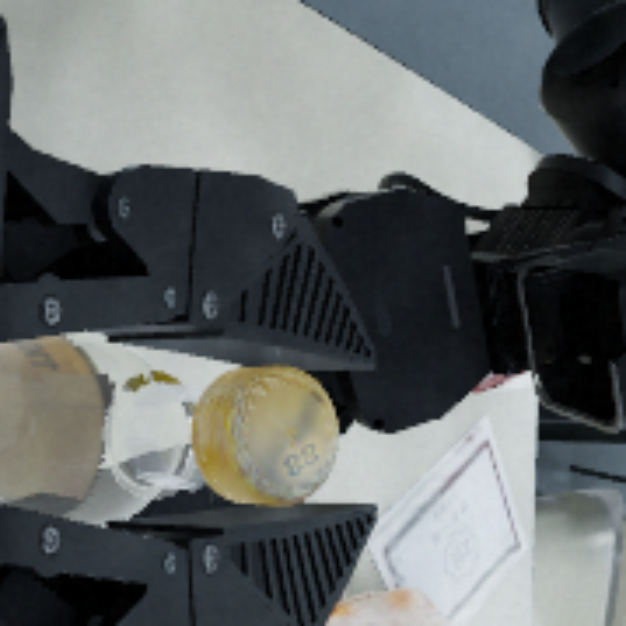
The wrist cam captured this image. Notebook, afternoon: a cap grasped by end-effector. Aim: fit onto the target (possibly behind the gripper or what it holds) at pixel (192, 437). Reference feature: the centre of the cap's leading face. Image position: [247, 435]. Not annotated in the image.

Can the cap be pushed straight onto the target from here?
Not yet. Swing the cap's back end 12.0° away from the viewer, pivoting on its leading end. Then guide it straight on.
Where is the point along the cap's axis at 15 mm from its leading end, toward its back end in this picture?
[284, 435]
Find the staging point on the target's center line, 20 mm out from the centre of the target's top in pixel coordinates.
[250, 439]
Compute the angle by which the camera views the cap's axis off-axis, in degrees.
33.2°
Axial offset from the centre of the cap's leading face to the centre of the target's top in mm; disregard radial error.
19.1 mm
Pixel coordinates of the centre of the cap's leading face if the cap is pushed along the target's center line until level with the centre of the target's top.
[192, 433]
